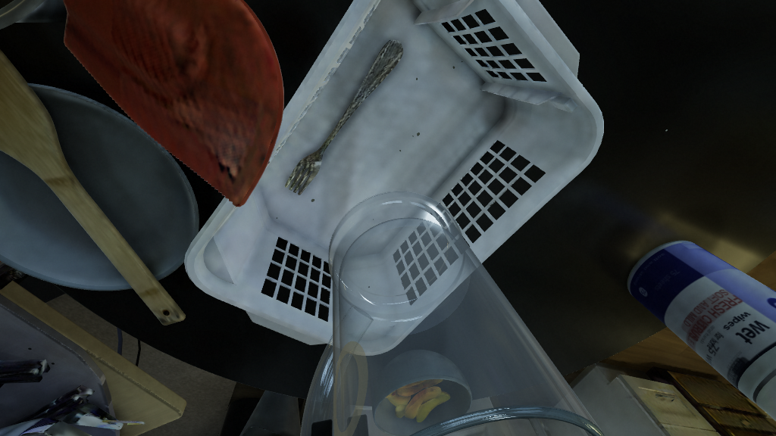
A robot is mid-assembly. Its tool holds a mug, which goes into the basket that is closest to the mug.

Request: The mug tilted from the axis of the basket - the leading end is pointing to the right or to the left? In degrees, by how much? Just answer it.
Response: Left, 2 degrees
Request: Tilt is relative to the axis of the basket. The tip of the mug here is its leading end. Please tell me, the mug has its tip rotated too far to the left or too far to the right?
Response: Too far to the left.
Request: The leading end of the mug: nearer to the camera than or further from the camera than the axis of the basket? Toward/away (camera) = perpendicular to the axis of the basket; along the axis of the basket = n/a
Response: Further
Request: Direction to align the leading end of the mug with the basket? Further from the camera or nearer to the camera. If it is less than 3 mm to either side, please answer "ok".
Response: Nearer
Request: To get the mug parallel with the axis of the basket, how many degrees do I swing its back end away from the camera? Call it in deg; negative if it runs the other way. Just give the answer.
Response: 4
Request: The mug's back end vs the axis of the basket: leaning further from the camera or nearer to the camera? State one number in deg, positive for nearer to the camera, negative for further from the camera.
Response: 4
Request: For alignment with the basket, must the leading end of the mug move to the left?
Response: No
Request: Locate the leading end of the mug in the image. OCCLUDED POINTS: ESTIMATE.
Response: (395, 251)
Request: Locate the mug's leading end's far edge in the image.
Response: (410, 299)
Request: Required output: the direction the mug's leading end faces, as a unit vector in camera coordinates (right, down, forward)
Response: [-0.15, -0.43, 0.89]
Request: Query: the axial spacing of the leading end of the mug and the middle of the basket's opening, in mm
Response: 18.4 mm
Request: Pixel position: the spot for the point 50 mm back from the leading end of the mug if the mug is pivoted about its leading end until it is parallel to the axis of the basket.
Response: (409, 301)
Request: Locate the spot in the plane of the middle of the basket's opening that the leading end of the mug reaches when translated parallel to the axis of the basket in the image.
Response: (391, 237)
